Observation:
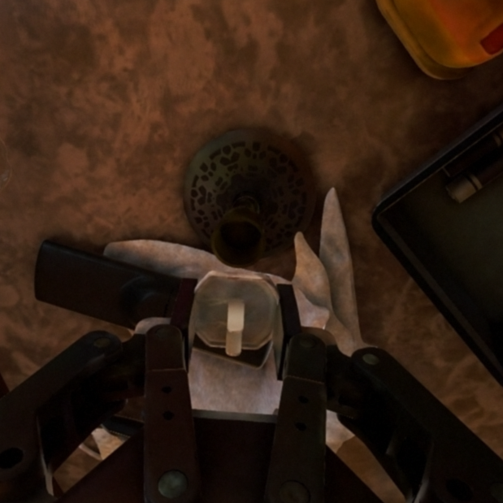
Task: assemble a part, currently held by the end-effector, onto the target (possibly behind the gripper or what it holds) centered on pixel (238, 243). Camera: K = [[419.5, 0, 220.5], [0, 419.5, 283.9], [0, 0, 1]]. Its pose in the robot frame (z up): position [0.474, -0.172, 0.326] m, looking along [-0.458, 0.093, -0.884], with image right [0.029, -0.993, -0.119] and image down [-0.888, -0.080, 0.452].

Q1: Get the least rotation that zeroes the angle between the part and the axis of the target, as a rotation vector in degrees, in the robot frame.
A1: [-4, 12, 0]
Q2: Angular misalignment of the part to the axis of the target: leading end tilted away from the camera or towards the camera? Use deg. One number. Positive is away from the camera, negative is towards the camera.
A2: -12
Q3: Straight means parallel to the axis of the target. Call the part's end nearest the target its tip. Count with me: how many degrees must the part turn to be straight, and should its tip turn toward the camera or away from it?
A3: 12 degrees, away from the camera.
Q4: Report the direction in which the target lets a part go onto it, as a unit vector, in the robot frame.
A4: [0.00, 0.00, -1.00]
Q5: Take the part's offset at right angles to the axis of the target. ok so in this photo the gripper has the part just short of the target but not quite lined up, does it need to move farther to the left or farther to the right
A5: farther to the left
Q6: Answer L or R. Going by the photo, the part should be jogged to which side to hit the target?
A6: L
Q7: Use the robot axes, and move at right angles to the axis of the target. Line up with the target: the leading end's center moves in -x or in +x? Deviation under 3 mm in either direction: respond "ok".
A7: +x
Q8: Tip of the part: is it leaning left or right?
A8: Left.
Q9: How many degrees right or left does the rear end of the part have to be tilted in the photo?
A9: 5° left.
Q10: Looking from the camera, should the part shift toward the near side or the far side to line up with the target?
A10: Near side
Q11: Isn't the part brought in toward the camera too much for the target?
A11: No
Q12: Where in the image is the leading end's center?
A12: (235, 309)
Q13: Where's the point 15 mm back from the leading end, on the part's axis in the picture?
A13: (234, 336)
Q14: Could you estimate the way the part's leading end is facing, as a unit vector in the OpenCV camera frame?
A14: [0.06, -0.63, 0.77]
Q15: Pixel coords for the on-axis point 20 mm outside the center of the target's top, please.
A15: (234, 258)
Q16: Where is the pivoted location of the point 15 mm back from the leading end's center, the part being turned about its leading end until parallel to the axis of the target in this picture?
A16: (232, 329)
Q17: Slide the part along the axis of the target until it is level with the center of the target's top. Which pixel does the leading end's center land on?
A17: (245, 253)
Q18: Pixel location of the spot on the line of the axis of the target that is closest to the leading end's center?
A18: (226, 296)
